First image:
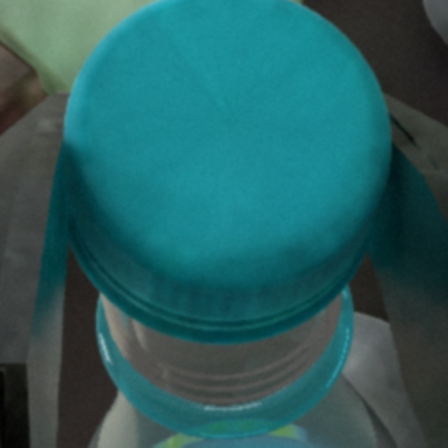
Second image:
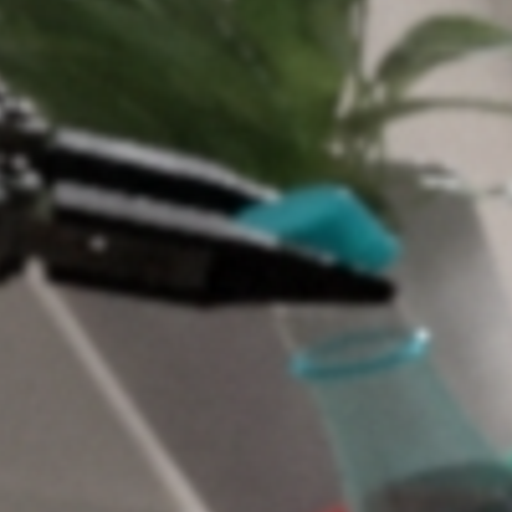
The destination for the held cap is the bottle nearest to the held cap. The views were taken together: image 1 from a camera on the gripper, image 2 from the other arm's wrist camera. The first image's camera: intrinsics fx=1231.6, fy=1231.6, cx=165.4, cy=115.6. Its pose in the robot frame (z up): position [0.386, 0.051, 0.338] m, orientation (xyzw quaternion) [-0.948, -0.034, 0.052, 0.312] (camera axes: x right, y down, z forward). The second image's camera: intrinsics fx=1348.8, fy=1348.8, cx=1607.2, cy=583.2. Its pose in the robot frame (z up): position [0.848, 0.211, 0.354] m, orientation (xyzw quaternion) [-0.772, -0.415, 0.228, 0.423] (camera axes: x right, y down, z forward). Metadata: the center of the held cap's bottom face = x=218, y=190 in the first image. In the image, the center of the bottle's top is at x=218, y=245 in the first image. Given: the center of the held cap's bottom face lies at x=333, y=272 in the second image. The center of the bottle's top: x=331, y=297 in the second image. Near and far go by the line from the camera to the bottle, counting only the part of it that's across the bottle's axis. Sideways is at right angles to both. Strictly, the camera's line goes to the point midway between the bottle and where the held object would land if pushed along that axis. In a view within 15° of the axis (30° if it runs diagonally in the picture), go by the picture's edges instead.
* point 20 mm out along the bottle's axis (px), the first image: x=208, y=134
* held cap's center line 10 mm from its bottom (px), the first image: x=224, y=153
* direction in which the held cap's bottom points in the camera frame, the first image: [-0.02, 0.40, 0.92]
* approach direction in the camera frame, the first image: [0.08, 0.59, 0.80]
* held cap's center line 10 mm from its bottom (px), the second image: x=303, y=239
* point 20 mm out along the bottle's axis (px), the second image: x=291, y=222
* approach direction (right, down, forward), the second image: [0.00, 0.84, 0.54]
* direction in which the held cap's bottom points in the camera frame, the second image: [0.11, 0.70, 0.70]
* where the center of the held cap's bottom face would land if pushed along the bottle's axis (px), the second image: x=345, y=295
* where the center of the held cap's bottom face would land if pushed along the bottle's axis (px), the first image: x=220, y=222

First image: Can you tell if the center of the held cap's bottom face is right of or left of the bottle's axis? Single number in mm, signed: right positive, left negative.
0.5

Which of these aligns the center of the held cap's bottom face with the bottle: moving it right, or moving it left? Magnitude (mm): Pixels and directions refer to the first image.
0.5 mm left

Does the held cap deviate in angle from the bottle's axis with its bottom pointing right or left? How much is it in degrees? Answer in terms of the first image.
4.9° left

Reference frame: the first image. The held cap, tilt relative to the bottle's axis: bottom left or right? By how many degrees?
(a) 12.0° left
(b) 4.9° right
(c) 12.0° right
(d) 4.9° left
d

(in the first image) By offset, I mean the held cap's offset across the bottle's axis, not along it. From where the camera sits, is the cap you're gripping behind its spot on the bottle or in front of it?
Behind

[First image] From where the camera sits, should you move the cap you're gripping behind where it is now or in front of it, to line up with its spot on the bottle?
In front

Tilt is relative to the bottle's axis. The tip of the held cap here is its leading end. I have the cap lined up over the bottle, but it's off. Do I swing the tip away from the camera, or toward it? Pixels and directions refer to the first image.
Toward the camera.

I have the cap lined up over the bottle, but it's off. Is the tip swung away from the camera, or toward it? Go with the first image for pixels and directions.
Away from the camera.
